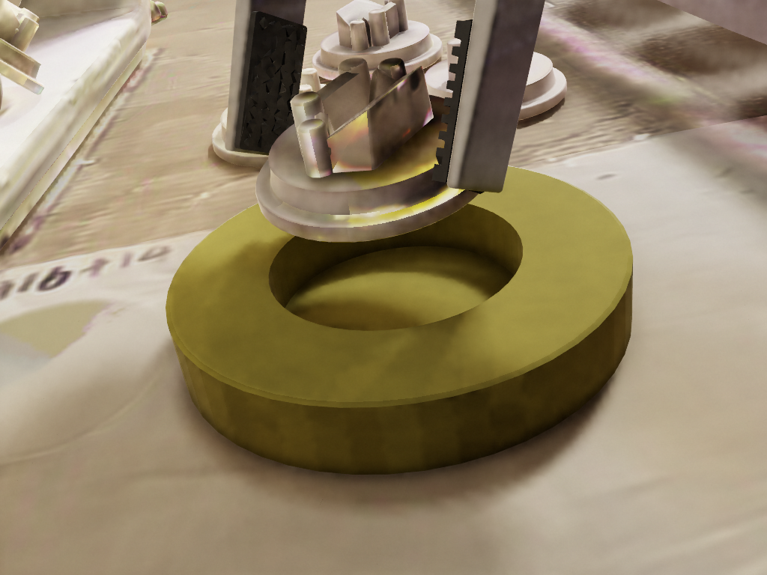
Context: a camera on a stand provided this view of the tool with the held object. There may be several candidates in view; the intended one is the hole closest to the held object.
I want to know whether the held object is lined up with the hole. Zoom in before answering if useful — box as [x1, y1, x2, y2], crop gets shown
[150, 0, 610, 460]
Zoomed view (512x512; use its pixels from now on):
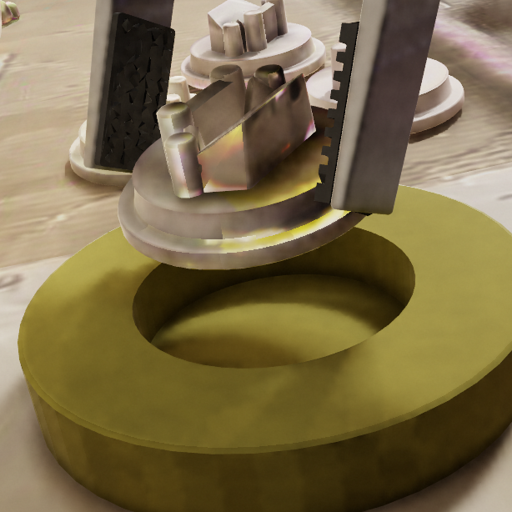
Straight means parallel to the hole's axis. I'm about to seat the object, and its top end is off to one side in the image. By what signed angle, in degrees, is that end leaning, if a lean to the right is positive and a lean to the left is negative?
-3.0°
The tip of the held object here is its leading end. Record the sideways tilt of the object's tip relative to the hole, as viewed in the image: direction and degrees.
Right, 3.0°
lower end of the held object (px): (251, 196)
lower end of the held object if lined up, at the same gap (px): (262, 216)
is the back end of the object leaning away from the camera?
no
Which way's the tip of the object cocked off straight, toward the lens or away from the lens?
Away
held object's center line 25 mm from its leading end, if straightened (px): (238, 101)
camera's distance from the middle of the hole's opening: 25.8 cm
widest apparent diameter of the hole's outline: 286 px
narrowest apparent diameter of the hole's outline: 143 px
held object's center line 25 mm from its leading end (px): (233, 105)
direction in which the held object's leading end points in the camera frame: [0.18, 0.80, 0.58]
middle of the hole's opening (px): (272, 286)
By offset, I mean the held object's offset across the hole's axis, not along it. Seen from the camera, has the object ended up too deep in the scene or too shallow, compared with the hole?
Too deep
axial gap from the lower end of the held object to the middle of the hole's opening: 19.6 mm
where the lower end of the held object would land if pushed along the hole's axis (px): (262, 264)
